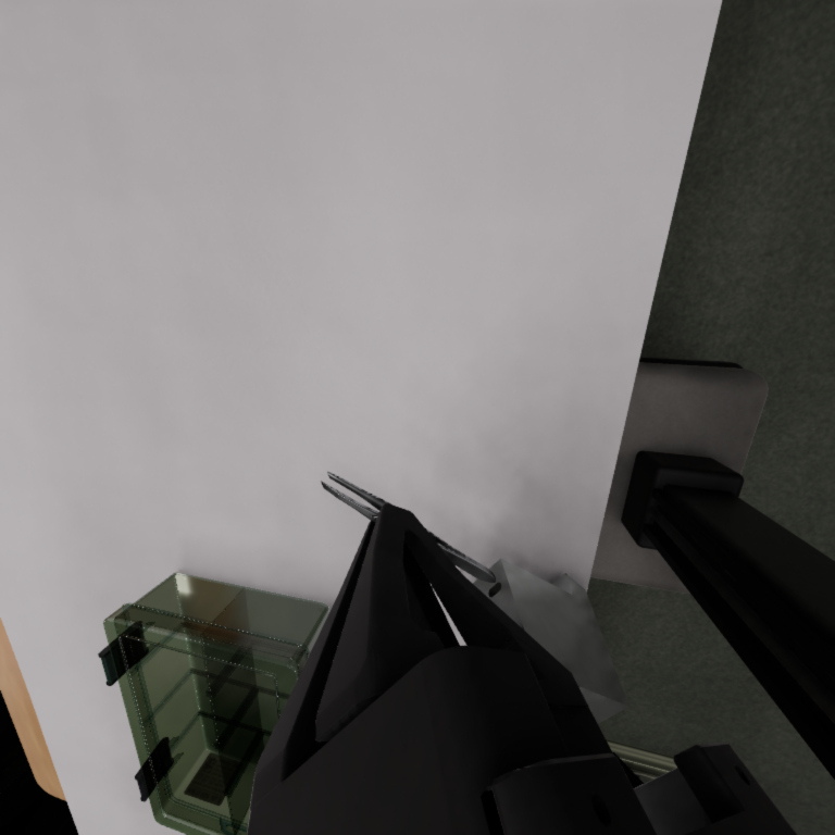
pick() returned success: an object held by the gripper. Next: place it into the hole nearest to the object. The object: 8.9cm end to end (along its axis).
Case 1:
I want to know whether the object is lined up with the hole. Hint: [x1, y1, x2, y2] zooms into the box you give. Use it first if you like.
[430, 520, 540, 630]
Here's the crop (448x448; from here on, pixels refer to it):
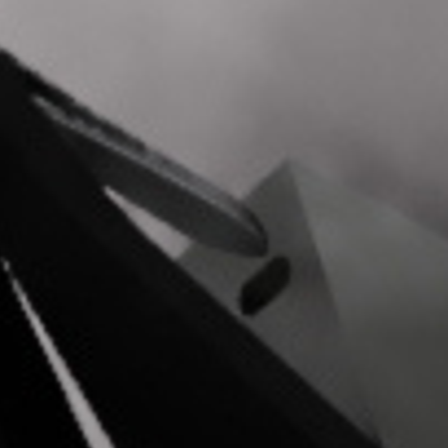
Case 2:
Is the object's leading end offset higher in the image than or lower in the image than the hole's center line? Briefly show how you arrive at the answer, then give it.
Leading end at [264, 249], hole at [264, 286]
Gap along the axis ≈ 1.0 mm
Pushed straight in, it lands at [271, 252]
Its miss has a component of 33.4 px up in the image
Scale that way ≈ 9.8 px/mm
Offset = 33.4 / 9.8 = 3.4 mm
Final answer: Higher
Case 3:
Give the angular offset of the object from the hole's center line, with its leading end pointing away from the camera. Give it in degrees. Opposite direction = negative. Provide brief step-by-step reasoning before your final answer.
Leading end at [264, 249]
20 mm back along its center line: [120, 162]
If it were straight, that would be at [125, 181]
The difference has a component of 12.2 px farther from the camera
At about 5.44 px/mm, that's 12.2 / 5.44 = 2.2 mm
Its rear end leans asin(2.2 / 20) = 6° that way, so its leading end points closer to the camera
Final answer: -6
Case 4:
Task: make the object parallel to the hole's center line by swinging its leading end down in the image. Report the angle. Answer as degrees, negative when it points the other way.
-4
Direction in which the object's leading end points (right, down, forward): [0.82, 0.55, 0.16]
